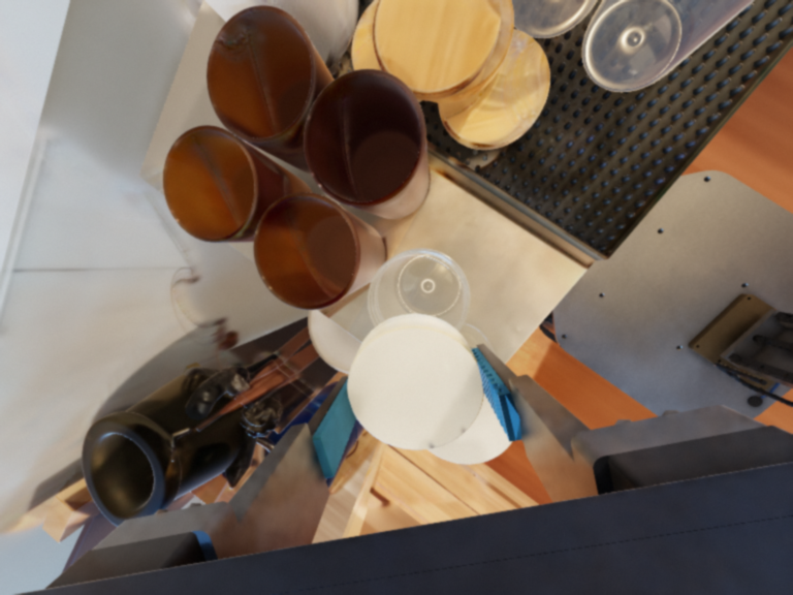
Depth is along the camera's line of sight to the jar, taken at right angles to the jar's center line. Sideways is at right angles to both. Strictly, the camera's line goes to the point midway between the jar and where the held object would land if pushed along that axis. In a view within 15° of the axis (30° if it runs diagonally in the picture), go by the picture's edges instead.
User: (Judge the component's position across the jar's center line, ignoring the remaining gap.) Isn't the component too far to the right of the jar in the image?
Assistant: Yes
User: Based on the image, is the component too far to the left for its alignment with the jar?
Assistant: No
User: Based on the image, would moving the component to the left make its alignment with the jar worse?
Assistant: No
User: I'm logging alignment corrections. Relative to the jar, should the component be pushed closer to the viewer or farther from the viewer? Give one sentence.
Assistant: It should be pushed closer to the viewer.
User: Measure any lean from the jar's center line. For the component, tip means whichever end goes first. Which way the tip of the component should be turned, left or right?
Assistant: It should be turned to the right.
